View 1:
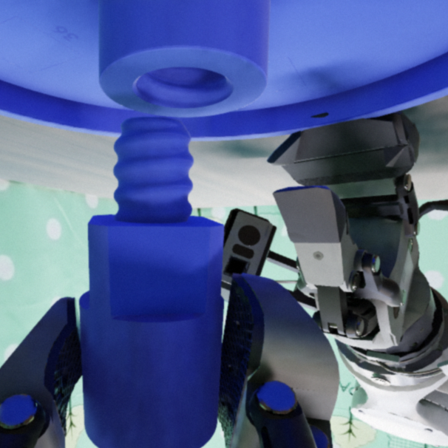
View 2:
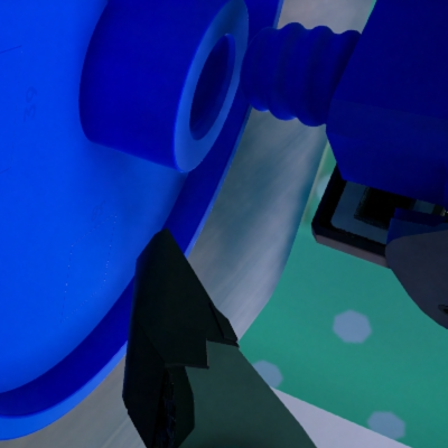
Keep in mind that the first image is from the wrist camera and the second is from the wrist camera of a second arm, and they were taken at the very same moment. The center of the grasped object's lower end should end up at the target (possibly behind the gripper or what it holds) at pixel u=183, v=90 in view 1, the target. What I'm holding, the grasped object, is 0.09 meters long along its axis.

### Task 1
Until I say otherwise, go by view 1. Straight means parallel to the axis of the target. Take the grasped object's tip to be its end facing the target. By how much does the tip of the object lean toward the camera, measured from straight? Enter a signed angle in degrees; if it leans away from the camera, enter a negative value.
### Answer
9°
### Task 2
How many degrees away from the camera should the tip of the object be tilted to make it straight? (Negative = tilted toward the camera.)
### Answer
9°
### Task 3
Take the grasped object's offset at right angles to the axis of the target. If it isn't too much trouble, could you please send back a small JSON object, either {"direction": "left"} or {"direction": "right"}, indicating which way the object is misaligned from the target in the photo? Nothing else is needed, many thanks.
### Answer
{"direction": "left"}
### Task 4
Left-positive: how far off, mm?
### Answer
7.9 mm
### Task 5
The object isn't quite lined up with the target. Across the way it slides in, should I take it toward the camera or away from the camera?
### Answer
toward
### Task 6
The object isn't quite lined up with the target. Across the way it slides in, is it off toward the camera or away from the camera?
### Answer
away
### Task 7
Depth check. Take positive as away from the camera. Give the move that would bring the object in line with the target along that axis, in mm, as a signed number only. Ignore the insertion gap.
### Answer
-1.4
